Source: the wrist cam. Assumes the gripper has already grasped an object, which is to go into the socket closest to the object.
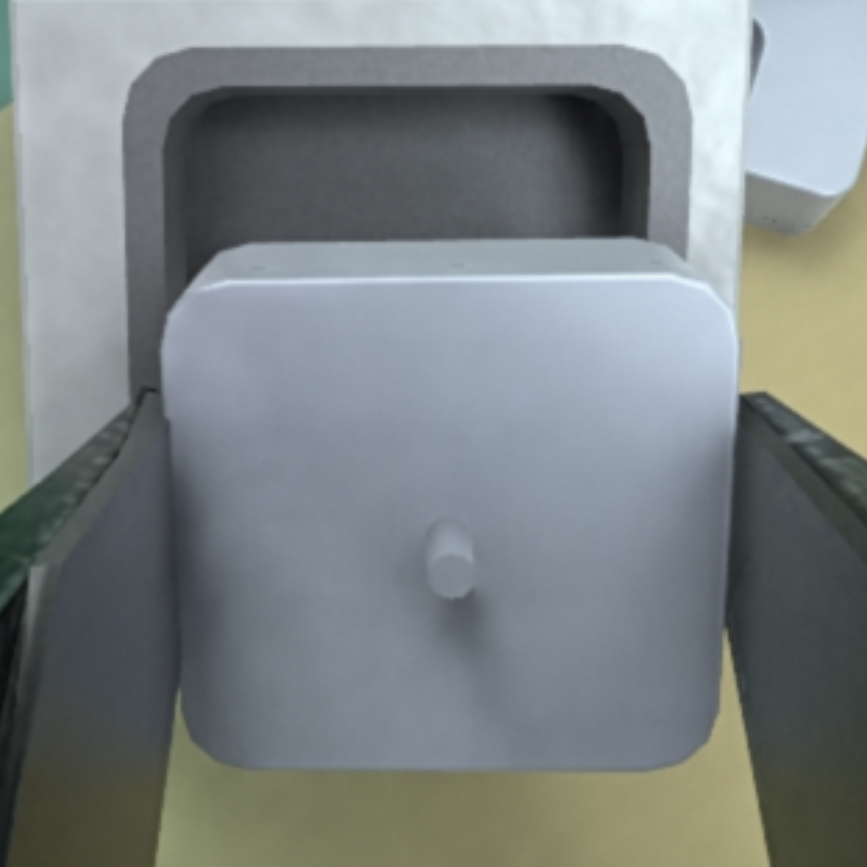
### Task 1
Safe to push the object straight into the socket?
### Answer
Not yet. Tilt the object's tail end 6 deg toward the top of the picture, pivoting on its leading end. Move the object 0.004 m left and 0.016 m toward the top of the picture. Then slide it straight in.
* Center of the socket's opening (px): (403, 317)
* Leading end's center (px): (440, 470)
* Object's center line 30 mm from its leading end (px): (451, 572)
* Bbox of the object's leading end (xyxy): [186, 236, 700, 680]
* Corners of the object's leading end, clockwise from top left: (186, 244), (700, 236), (676, 680), (208, 680)
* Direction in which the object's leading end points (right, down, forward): [0.05, -0.28, 0.96]
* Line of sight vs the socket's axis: 6 deg
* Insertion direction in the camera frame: [0.04, -0.18, 0.98]
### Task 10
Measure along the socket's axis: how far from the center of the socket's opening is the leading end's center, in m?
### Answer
Hard to tell when looking along the axis: roughly 0.007 to 0.025 m. A side view would help.
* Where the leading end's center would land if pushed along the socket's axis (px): (437, 453)
